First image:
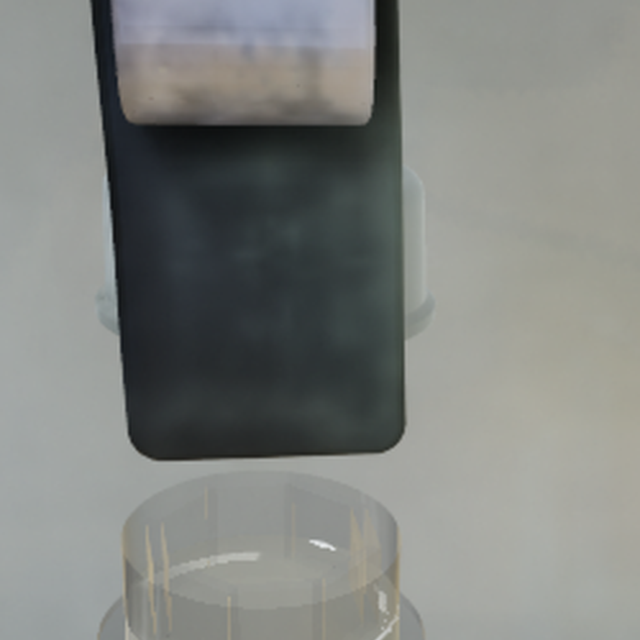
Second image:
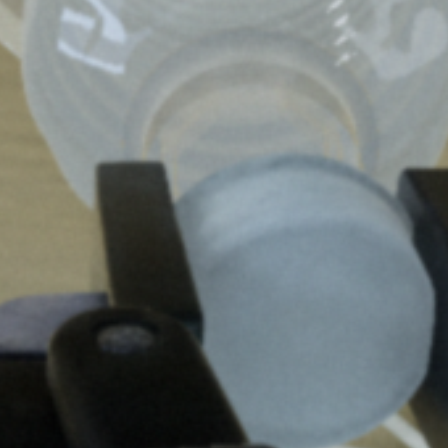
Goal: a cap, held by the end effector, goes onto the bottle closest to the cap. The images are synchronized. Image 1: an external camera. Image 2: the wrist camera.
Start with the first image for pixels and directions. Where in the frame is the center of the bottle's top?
(262, 532)
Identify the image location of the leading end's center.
(268, 311)
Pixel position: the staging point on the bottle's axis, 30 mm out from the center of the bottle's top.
(259, 216)
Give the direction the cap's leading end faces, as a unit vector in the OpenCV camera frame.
[-0.05, 0.90, 0.42]
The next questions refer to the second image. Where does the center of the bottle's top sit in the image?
(252, 188)
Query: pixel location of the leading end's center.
(280, 281)
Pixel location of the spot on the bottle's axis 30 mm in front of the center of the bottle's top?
(260, 319)
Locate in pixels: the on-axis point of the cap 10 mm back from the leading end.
(298, 329)
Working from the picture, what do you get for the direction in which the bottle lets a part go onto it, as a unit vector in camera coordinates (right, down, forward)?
[0.13, -0.38, 0.91]
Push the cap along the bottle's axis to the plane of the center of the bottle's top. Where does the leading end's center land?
(272, 195)
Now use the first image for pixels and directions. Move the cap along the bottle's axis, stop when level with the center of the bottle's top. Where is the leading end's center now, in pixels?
(269, 519)
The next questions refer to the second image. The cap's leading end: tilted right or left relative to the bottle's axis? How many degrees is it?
left, 7.2 degrees
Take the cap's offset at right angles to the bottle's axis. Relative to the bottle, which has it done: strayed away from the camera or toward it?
away
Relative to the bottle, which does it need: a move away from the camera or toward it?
toward
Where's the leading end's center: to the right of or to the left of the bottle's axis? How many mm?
right, 2.2 mm
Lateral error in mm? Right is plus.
2.2 mm
